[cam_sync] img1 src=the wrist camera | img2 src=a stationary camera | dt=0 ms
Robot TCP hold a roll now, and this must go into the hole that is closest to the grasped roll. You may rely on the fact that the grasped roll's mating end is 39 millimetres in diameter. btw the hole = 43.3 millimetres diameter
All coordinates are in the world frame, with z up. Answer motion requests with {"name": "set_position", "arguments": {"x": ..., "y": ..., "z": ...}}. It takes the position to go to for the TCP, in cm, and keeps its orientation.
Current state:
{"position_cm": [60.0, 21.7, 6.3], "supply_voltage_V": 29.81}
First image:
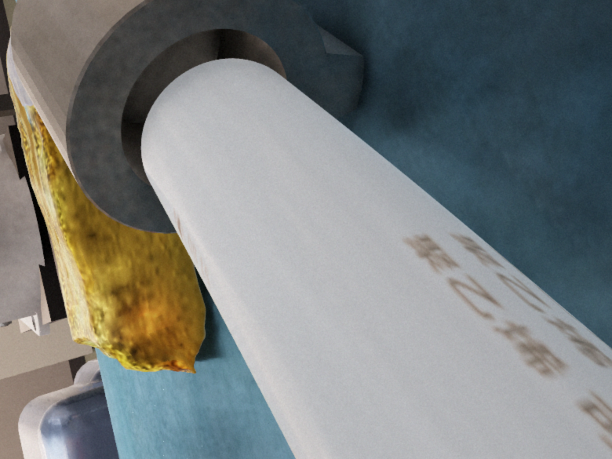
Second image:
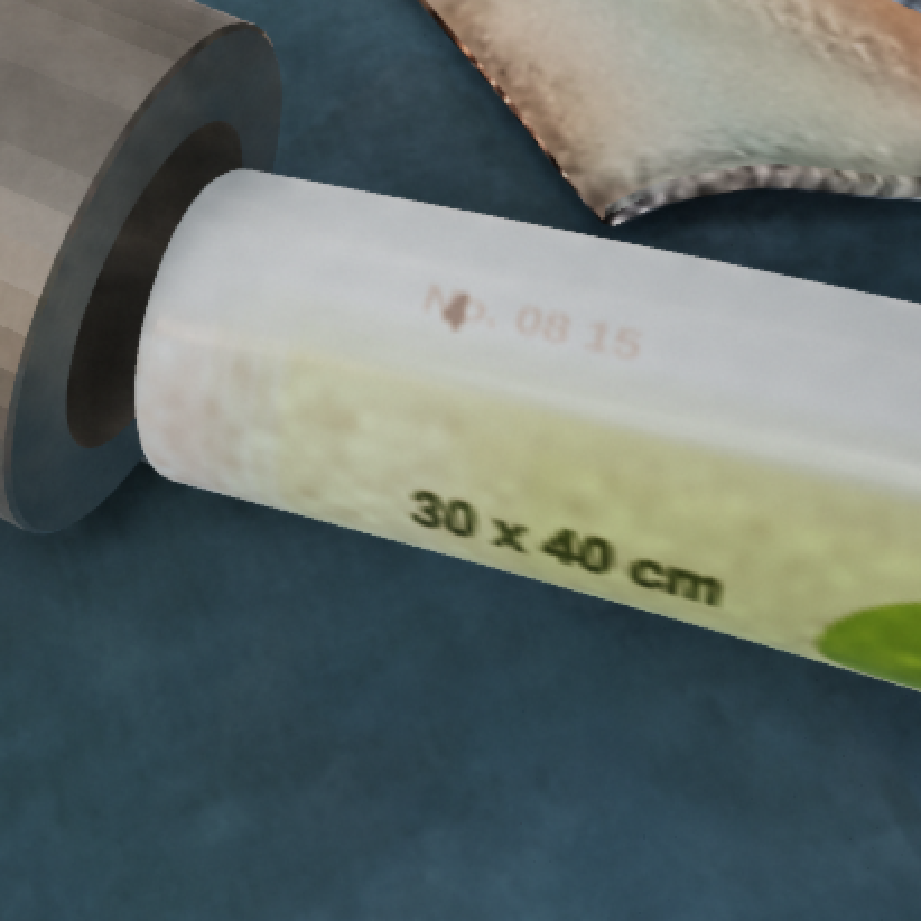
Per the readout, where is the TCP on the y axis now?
21.7
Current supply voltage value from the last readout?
29.81 V
